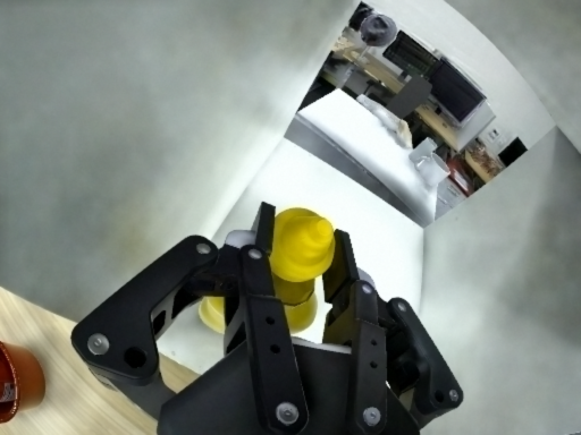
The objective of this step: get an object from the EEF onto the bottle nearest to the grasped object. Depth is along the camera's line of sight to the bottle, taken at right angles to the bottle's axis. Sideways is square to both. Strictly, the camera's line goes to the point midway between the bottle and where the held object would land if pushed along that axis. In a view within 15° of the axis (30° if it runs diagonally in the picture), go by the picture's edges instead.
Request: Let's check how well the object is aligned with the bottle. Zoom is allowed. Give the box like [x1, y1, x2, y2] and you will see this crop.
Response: [200, 170, 390, 360]
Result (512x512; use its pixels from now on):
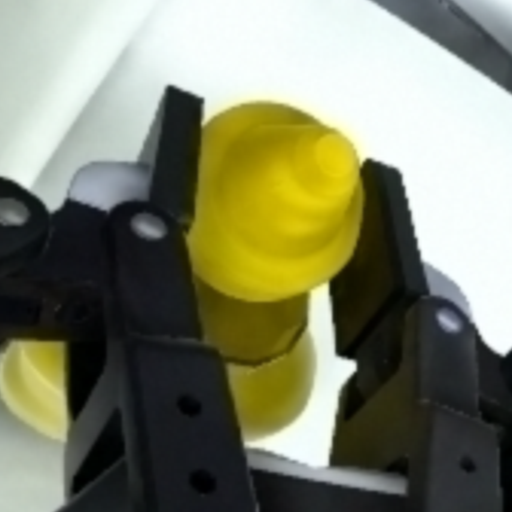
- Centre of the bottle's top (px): x=242, y=292
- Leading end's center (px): x=256, y=208
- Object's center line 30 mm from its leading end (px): x=321, y=164
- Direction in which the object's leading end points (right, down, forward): [-0.34, 0.34, 0.88]
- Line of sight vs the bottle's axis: 29 deg
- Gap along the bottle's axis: 11.8 mm
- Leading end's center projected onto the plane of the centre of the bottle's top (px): x=235, y=229
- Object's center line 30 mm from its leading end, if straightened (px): x=327, y=136
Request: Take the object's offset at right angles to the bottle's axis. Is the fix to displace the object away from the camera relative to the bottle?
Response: No
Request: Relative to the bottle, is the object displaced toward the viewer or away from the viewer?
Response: Away from the viewer
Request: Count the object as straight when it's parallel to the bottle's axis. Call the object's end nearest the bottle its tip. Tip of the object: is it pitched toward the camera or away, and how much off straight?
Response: Away, 9°
